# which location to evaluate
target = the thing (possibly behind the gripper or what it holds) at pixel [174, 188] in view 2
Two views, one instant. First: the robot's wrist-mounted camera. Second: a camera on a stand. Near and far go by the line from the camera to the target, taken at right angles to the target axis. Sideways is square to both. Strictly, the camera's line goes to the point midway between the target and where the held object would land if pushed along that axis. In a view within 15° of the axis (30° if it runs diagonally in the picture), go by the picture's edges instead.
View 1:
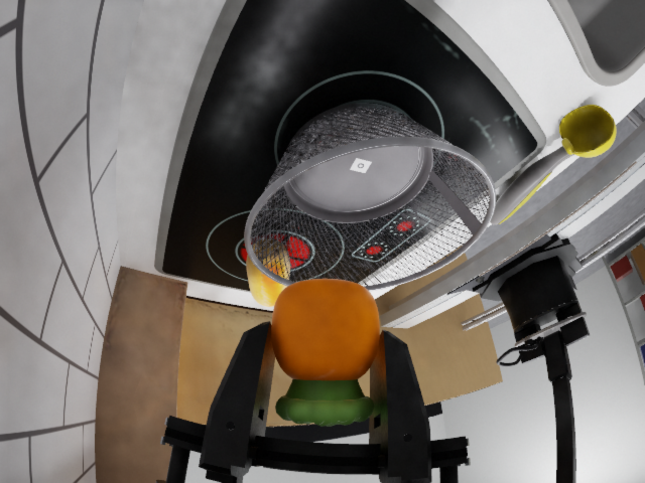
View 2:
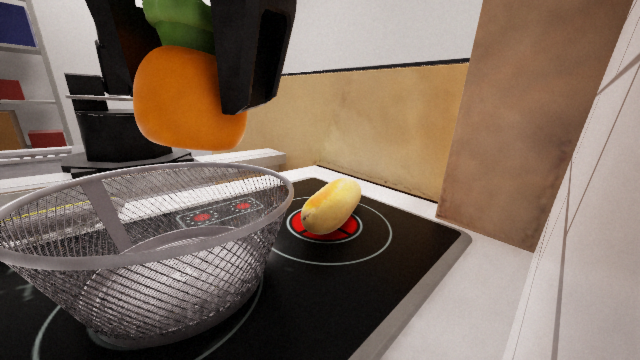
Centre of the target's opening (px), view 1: (375, 243)
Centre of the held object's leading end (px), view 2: (194, 145)
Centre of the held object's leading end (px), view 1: (325, 289)
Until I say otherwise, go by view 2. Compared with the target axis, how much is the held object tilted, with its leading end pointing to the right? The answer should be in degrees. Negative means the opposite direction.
-9
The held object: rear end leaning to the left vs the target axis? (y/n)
No
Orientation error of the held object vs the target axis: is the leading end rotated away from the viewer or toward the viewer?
Toward
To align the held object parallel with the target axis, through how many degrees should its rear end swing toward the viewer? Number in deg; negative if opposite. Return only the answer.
2
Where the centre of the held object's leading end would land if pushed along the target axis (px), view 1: (320, 232)
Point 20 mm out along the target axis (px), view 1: (383, 280)
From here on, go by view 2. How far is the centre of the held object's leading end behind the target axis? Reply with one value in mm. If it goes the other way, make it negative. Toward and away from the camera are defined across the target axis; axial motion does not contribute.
-26.9
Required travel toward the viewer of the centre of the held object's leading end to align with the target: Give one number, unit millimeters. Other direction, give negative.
-26.9
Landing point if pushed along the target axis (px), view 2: (201, 204)
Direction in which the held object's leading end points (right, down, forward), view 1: [0.01, -0.90, 0.44]
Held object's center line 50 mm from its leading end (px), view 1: (324, 420)
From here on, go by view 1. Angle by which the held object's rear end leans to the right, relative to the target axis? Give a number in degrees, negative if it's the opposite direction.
-6
